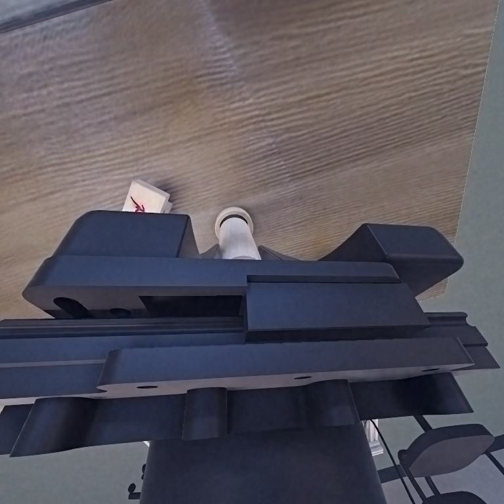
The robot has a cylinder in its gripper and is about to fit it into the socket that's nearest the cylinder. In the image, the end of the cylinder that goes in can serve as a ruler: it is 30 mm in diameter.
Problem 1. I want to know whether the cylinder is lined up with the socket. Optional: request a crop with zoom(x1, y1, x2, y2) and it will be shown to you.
zoom(180, 170, 280, 270)
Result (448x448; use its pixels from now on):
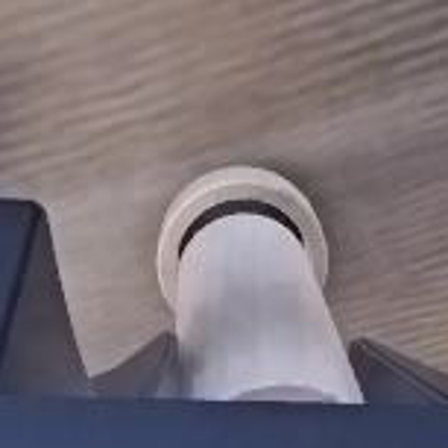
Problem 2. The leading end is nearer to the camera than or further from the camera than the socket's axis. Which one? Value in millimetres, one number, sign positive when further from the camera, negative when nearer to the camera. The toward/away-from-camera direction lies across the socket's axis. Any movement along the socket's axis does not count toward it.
-2.5
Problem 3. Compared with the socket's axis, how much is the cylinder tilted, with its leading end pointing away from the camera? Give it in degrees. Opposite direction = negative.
0.9
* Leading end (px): (244, 278)
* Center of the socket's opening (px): (243, 265)
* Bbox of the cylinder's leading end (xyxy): [178, 213, 310, 340]
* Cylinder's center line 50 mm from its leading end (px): (258, 365)
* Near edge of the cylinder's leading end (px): (236, 213)
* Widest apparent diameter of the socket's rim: 137 px
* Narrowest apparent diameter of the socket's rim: 129 px
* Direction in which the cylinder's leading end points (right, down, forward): [-0.13, -0.40, 0.91]
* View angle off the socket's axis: 18.2°
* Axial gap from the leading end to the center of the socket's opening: 17.2 mm
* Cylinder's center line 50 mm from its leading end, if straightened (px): (256, 369)
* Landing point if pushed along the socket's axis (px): (242, 255)
